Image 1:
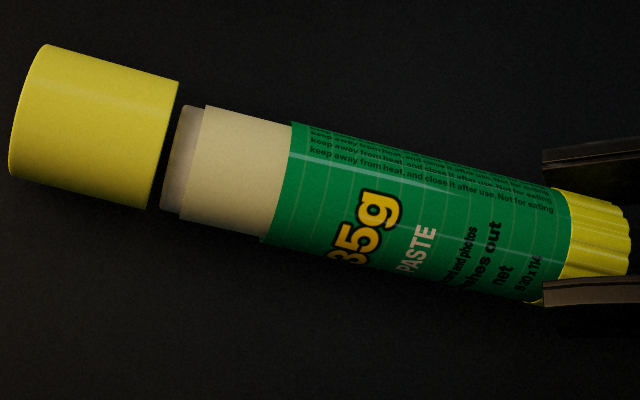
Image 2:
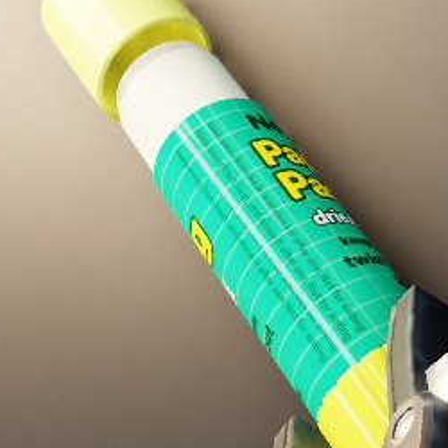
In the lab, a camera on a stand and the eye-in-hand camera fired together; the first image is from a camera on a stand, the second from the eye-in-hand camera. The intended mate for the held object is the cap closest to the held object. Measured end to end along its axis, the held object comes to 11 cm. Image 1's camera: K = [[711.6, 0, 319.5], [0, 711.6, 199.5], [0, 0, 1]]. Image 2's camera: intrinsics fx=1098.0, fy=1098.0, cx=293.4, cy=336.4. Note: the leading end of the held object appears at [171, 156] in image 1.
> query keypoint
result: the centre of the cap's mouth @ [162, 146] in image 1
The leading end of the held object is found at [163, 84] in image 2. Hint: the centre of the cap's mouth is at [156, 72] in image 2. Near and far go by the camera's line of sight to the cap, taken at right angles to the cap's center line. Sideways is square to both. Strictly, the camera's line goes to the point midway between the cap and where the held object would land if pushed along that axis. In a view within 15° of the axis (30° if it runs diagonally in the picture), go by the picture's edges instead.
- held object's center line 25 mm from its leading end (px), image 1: [276, 181]
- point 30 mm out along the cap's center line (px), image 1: [287, 179]
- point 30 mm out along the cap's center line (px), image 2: [222, 156]
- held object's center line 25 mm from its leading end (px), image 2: [214, 153]
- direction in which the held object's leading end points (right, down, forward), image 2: [-0.51, -0.72, 0.47]
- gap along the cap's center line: 2.5 mm
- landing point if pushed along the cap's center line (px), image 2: [158, 77]
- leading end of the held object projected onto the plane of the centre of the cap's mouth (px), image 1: [160, 153]
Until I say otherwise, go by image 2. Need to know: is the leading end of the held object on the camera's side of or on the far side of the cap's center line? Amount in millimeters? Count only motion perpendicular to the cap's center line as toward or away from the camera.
1.9 mm to the far side
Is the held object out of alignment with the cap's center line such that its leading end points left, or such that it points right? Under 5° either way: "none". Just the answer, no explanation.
none
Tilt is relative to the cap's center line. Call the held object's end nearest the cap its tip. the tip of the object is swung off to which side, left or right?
right
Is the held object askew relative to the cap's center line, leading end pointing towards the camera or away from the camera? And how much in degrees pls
3° away
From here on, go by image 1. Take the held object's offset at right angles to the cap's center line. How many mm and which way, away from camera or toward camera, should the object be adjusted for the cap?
0.7 mm toward the camera.
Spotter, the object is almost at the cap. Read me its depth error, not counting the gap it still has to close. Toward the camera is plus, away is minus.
-0.7 mm
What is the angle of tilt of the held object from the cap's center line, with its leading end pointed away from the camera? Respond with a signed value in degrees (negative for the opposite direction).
+3
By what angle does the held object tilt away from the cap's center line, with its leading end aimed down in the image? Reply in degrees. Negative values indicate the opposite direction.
+2
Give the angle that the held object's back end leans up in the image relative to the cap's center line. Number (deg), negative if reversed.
+2
